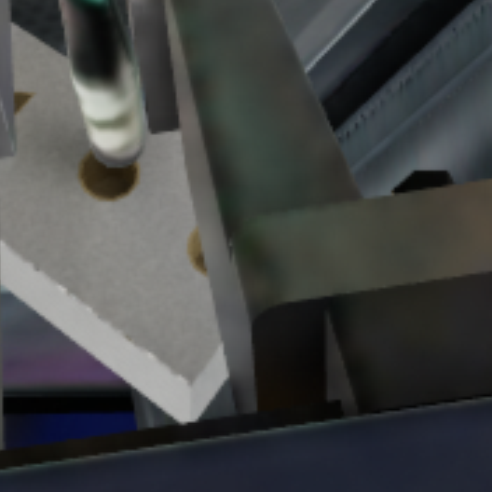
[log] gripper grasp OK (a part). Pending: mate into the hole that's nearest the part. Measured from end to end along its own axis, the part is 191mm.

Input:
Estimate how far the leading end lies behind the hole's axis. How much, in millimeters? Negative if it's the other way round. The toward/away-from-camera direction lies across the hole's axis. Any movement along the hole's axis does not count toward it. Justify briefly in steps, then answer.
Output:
Leading end at (118, 143), hole at (109, 172)
Gap along the axis ≈ 18.8 mm
Pushed straight in, it lands at (122, 183)
Its miss has a component of 12.1 px toward the viewer
Scale that way ≈ 4.22 px/mm
Offset = 12.1 / 4.22 = 2.9 mm
So: -2.9

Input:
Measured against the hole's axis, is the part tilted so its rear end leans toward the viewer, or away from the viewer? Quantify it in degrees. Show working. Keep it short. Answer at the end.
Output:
If it were straight, the part would be seen about 27° from end-on
It's seen about 26° from end-on
Its rear end leans 27 - 26 = 1° toward the viewer, so its leading end points away from the viewer
So: Toward, 1 degree
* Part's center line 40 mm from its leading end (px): (102, 41)
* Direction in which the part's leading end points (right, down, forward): [0.10, 0.50, 0.86]
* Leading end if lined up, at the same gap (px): (104, 131)
